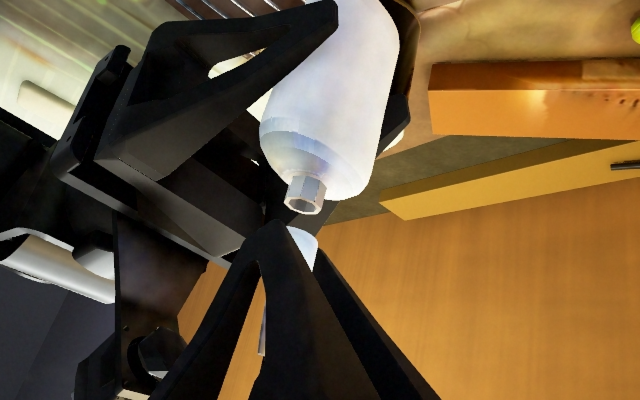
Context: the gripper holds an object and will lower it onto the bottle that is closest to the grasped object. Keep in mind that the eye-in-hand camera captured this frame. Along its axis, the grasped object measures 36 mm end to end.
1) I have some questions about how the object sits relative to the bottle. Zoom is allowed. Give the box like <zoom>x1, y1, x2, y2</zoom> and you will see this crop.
<zoom>150, 130, 420, 400</zoom>
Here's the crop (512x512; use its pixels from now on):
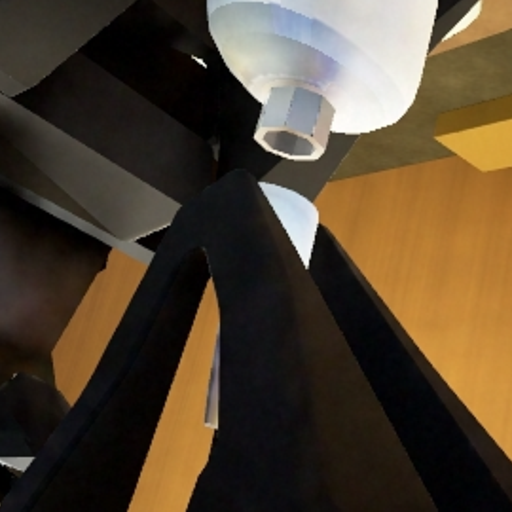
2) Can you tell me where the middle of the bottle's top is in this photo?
(288, 144)
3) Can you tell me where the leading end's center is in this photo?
(269, 208)
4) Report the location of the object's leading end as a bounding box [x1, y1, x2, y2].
[220, 181, 318, 232]
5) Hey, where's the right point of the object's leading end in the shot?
(318, 221)
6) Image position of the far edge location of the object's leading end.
(263, 228)
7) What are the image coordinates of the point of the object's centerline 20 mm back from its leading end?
(239, 323)
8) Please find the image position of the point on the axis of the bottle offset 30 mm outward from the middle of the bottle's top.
(237, 316)
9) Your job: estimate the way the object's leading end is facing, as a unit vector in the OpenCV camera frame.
[0.20, -0.82, 0.53]
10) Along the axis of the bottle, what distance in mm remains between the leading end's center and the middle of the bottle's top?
11.6 mm
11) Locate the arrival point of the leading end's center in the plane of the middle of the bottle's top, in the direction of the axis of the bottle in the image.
(287, 145)
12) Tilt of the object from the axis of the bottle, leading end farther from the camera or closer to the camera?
farther
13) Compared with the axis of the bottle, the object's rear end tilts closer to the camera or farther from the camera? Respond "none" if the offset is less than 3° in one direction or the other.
closer
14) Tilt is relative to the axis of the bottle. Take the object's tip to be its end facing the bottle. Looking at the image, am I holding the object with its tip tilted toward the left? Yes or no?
Yes
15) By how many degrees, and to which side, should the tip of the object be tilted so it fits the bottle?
2° to the right
